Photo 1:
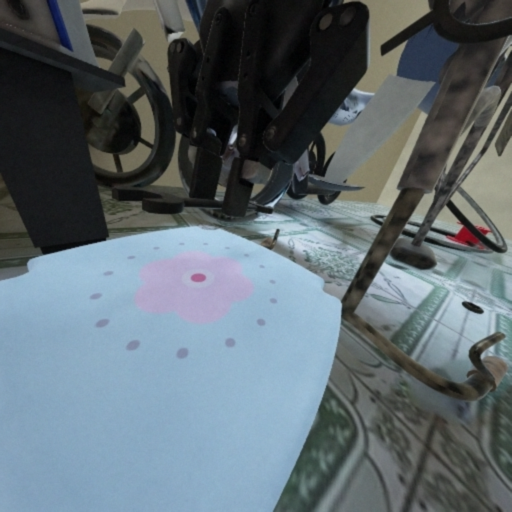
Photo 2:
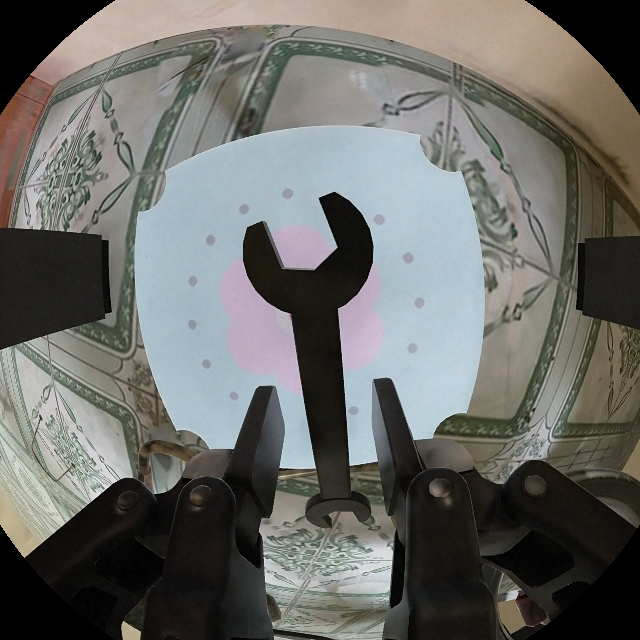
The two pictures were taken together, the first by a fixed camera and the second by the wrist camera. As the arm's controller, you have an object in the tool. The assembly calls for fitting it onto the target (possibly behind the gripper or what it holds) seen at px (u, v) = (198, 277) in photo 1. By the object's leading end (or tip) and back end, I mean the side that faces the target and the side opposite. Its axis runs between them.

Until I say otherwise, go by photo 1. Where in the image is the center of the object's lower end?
[220, 208]
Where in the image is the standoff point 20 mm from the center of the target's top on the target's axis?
[198, 255]
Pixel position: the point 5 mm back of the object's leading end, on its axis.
[221, 201]
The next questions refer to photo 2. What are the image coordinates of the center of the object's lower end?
[330, 418]
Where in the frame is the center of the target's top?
[300, 313]
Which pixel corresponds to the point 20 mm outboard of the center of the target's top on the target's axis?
[295, 320]
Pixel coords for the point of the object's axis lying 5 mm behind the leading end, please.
[330, 427]
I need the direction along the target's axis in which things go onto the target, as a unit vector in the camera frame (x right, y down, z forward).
[0.03, -0.18, 0.98]
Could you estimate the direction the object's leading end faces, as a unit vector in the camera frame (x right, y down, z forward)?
[0.03, -0.29, 0.96]
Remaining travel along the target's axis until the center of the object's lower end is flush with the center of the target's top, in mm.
49.4 mm
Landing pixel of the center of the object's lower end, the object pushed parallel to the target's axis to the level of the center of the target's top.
[329, 368]
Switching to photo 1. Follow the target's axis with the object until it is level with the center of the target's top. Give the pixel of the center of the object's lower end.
[216, 259]
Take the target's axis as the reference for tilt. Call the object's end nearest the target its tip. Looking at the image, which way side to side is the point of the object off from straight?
Left
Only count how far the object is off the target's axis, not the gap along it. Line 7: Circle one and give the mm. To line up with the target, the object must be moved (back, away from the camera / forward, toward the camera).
Forward, toward the camera, 29.0 mm
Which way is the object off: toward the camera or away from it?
Away from the camera, 29.0 mm.
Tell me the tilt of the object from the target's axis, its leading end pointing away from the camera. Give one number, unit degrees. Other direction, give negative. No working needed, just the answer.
-4
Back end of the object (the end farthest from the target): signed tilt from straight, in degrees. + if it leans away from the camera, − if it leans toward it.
4°
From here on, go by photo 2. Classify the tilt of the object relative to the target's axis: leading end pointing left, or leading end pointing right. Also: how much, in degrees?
Left, 1°
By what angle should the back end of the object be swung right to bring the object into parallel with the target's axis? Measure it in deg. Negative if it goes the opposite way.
-1
